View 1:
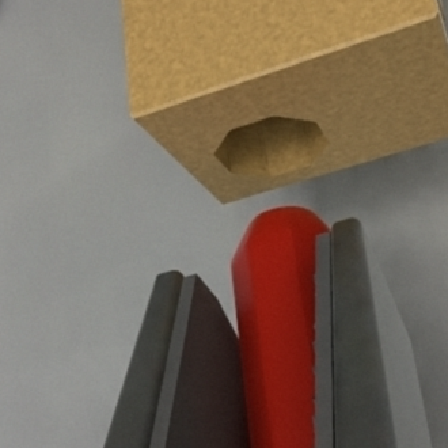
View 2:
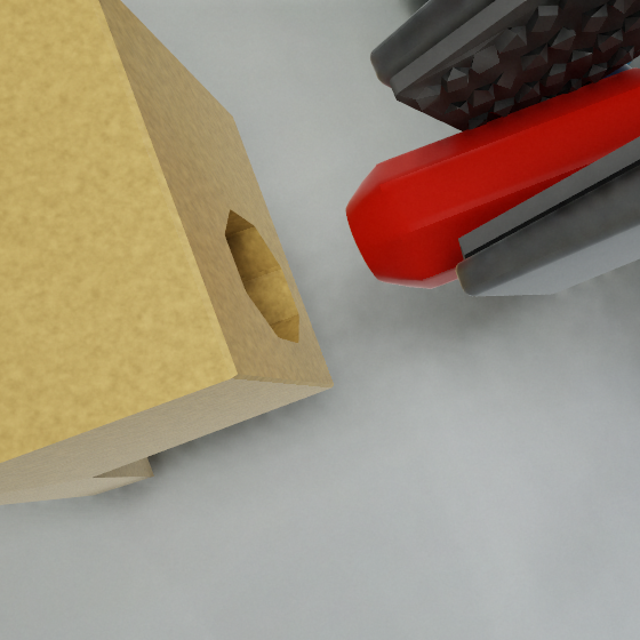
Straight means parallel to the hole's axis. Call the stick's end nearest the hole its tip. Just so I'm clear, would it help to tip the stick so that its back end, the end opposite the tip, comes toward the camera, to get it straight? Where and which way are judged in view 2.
No
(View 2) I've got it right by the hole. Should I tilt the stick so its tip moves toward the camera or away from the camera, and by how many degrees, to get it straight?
Tip toward the camera, 3°
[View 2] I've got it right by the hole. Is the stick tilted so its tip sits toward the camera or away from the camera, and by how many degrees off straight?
Tip away from the camera, 3°
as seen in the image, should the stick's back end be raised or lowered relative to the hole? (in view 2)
it should be lowered.
